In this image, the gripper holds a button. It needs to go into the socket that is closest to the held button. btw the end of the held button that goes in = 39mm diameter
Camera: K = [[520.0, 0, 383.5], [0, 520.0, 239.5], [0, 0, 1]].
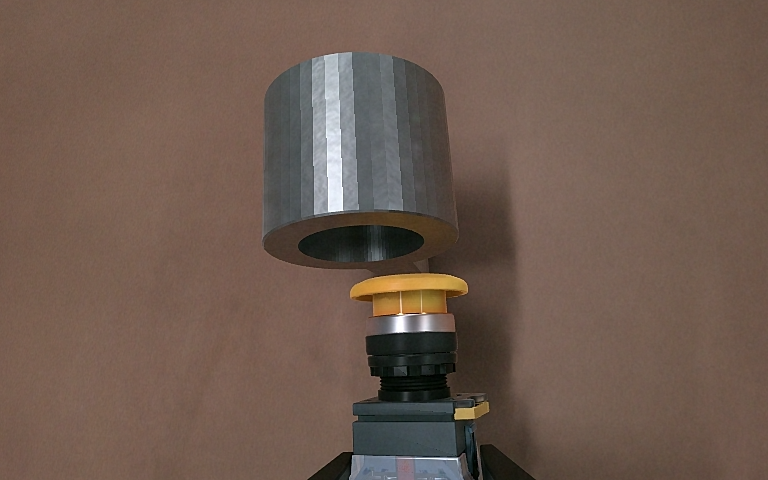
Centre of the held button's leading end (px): [408, 277]
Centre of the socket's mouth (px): [361, 245]
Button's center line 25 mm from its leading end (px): [412, 353]
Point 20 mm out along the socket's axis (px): [364, 304]
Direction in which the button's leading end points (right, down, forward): [-0.05, -0.98, 0.21]
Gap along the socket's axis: 10.9 mm
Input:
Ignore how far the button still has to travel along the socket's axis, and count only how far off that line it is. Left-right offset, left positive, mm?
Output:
-15.0 mm
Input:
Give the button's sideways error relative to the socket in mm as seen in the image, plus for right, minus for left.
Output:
+15.0 mm
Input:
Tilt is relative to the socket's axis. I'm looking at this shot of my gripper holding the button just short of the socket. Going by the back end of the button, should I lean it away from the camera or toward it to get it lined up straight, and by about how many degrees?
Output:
Toward the camera, 5°
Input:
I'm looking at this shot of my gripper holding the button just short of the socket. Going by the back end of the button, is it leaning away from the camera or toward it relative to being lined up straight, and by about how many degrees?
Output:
Away from the camera, 5°
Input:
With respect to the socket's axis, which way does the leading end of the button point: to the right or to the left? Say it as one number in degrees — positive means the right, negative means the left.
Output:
1
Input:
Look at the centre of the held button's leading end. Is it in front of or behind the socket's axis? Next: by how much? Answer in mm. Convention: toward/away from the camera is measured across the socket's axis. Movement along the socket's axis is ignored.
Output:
4.1 mm behind
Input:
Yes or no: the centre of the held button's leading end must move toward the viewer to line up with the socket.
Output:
Yes
